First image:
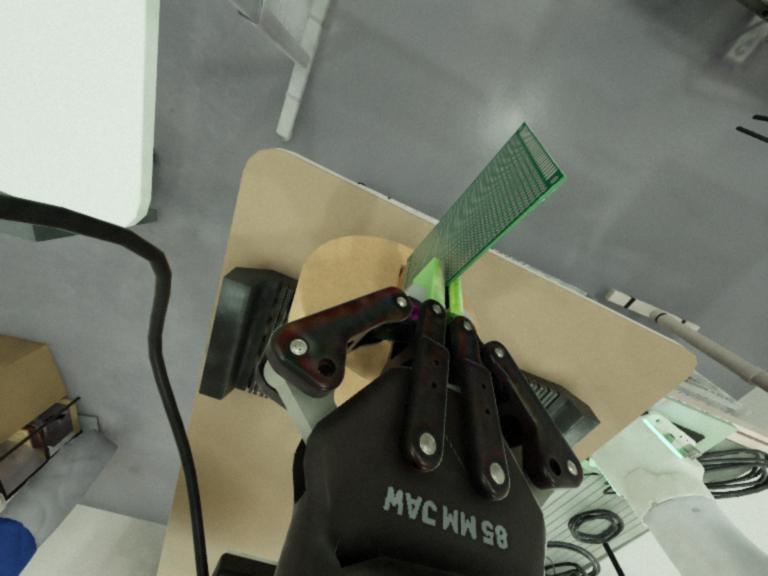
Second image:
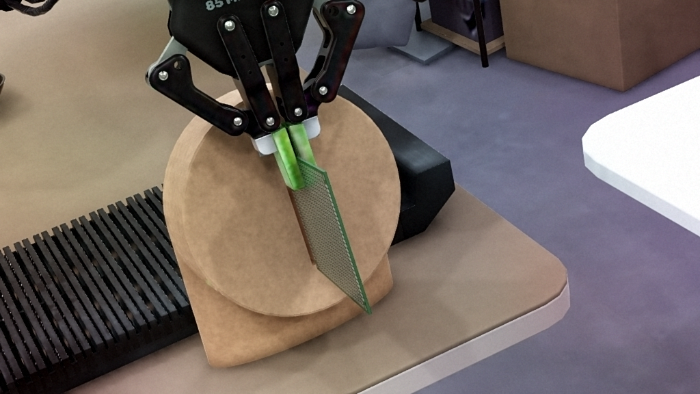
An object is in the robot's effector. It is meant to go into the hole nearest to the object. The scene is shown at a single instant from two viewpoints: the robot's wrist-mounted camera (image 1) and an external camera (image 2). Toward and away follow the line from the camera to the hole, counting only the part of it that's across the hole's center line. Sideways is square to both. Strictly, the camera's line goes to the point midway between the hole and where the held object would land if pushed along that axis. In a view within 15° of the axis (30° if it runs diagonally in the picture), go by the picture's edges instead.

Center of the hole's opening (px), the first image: (397, 298)
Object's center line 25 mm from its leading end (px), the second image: (307, 214)
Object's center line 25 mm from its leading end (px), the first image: (421, 270)
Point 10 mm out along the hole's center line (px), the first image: (403, 289)
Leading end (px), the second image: (298, 208)
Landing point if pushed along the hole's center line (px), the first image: (398, 296)
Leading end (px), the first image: (401, 291)
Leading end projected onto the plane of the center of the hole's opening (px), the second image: (295, 207)
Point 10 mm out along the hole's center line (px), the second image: (300, 205)
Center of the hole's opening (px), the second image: (295, 202)
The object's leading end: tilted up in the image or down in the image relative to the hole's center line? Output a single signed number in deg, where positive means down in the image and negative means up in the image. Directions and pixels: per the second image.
-4
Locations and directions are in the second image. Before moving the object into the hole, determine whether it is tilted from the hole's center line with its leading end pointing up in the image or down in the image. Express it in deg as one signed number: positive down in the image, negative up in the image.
-4
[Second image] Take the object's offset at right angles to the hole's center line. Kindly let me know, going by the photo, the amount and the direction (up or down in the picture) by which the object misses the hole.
Down, 2.4 mm
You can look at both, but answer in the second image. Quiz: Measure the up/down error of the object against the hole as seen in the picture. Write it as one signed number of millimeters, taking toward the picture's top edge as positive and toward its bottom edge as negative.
-2.4 mm
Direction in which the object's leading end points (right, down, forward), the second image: [-0.25, -0.14, 0.96]
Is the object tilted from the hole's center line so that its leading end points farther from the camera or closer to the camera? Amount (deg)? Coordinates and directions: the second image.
7° farther
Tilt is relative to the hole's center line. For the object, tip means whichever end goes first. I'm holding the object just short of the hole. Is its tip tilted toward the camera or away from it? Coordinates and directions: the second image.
Away from the camera.
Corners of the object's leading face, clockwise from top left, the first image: (407, 258), (409, 259), (394, 334), (392, 333)
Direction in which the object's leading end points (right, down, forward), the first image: [-0.49, 0.57, 0.65]
